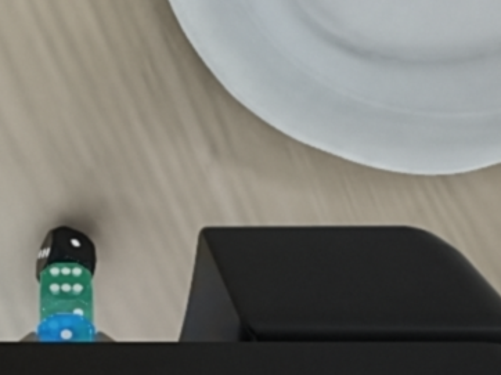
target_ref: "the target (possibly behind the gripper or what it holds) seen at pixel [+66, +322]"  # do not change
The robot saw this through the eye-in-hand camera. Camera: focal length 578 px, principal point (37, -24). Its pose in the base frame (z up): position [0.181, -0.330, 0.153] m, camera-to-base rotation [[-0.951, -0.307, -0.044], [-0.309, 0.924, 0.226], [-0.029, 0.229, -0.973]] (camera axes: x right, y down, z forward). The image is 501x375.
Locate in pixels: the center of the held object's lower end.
(66, 334)

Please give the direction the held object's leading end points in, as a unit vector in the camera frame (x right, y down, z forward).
[0.03, -0.22, 0.97]

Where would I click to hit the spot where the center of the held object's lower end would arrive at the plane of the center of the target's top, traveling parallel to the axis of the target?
(65, 316)

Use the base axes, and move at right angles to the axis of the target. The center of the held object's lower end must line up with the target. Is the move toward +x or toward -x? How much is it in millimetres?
-x, 0.9 mm

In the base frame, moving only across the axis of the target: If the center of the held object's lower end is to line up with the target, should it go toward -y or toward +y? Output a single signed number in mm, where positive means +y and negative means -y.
1.6

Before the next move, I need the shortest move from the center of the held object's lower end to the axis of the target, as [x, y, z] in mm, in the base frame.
[-0.9, 1.6, 0.0]

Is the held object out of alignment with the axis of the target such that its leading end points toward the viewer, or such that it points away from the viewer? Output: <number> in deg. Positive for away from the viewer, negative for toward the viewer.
0

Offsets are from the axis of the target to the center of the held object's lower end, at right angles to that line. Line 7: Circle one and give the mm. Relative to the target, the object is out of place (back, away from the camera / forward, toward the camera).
Forward, toward the camera, 1.8 mm

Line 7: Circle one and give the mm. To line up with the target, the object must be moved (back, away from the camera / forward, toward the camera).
Back, away from the camera, 1.8 mm

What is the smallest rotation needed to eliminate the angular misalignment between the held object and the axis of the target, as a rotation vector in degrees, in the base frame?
[0, 0, 0]

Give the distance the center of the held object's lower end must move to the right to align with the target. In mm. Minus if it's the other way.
0.3

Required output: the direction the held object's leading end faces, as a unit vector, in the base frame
[0.00, 0.01, -1.00]
